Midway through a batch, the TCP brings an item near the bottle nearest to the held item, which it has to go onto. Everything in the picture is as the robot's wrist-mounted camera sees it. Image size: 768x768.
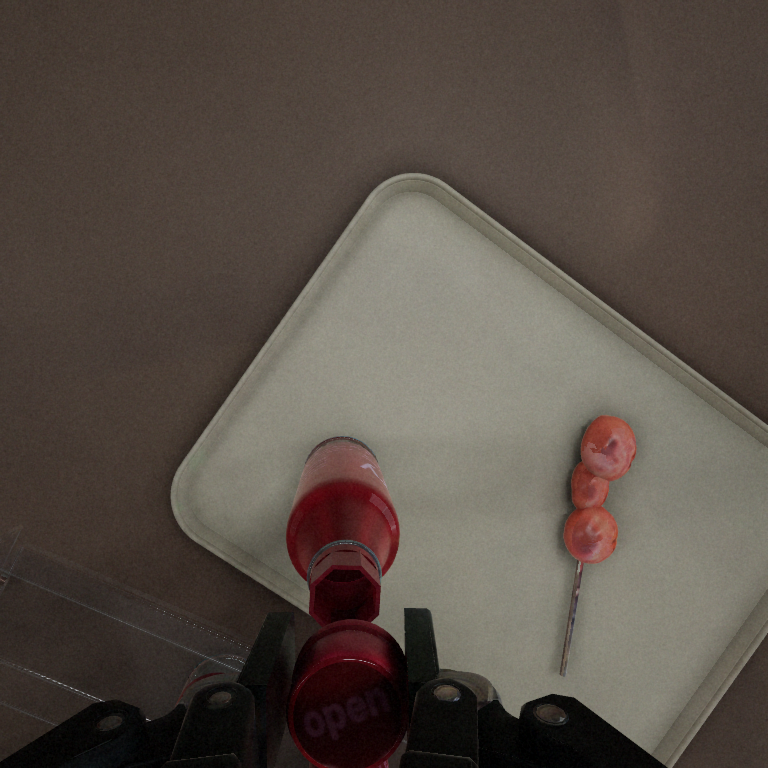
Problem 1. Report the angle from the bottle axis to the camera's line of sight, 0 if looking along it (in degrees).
24°
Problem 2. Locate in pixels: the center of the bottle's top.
(344, 599)
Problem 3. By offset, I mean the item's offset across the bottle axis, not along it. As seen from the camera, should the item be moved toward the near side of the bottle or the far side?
near
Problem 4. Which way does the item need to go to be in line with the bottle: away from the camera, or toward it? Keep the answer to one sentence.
It needs to go toward the camera.
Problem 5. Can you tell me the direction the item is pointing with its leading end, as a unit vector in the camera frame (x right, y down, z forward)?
[-0.01, 0.01, 1.00]
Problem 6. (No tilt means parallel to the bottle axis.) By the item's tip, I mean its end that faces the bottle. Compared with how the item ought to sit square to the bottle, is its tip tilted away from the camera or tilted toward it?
Away from the camera
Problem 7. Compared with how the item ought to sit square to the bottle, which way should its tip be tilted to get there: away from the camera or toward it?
Toward it
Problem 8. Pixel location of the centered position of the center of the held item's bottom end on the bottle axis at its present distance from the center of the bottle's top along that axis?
(346, 662)
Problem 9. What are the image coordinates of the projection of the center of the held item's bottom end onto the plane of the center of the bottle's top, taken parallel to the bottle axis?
(348, 611)
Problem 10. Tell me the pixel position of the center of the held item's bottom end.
(351, 676)
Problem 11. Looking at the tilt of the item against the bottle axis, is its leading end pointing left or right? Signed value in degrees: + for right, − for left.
4
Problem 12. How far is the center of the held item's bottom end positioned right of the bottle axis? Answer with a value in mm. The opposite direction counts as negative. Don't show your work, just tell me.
1.1
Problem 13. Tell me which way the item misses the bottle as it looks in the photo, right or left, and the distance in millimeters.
Right, 1.1 millimeters
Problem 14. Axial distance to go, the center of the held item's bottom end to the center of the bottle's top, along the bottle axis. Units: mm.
37.0 mm
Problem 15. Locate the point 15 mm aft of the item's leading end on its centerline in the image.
(348, 709)
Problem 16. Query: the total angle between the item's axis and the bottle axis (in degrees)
6°
